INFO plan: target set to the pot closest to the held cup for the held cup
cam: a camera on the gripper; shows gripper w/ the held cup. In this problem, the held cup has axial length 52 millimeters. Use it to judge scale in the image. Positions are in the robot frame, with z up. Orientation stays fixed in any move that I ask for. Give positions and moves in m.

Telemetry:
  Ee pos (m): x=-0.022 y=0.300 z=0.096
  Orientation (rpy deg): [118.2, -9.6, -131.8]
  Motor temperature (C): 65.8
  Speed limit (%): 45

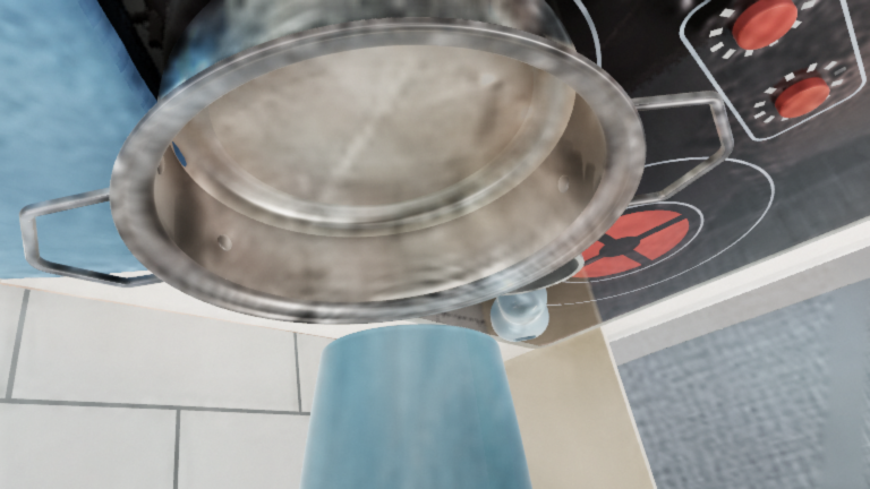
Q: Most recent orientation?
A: [118.2, -9.6, -131.8]
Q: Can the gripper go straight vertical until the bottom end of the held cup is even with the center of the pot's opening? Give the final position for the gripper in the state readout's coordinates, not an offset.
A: x=-0.022 y=0.300 z=0.069
